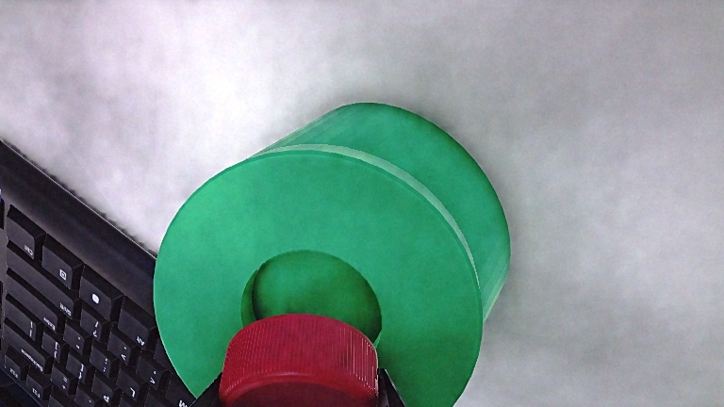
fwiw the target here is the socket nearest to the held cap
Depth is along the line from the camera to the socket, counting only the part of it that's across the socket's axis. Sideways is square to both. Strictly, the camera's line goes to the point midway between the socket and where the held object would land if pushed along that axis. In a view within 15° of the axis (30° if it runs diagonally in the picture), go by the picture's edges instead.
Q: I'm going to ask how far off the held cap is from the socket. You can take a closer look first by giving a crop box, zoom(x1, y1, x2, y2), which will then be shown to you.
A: zoom(170, 117, 460, 407)
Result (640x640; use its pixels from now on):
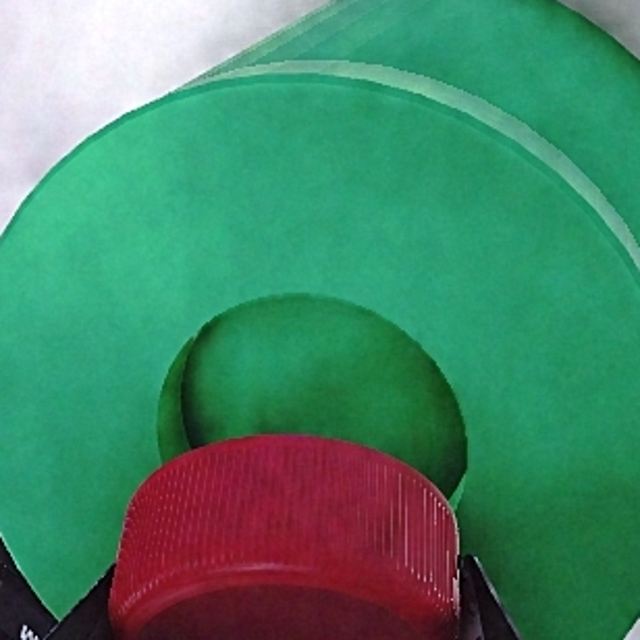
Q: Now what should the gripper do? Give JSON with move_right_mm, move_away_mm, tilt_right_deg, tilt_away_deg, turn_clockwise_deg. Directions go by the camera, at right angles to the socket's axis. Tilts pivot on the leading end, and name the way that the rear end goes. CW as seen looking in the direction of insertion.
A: {"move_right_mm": -2.8, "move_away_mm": -1.1, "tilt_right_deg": -19, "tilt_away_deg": -20, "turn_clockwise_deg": 0}
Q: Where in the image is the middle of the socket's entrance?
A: (309, 444)
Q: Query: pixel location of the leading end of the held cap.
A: (292, 538)
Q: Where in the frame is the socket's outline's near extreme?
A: (375, 312)
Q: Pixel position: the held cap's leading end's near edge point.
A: (364, 445)
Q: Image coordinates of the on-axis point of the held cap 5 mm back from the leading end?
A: (288, 587)
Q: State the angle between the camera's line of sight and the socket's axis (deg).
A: 30 degrees
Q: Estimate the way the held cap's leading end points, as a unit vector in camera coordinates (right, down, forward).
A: [-0.01, -0.64, 0.77]
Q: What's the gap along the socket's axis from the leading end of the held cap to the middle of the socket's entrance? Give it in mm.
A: 14.4 mm
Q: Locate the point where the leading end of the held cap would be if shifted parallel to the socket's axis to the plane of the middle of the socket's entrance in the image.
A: (328, 465)
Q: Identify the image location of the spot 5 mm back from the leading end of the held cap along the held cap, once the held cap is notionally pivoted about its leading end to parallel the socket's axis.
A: (278, 568)
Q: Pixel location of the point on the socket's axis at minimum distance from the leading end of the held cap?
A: (270, 515)
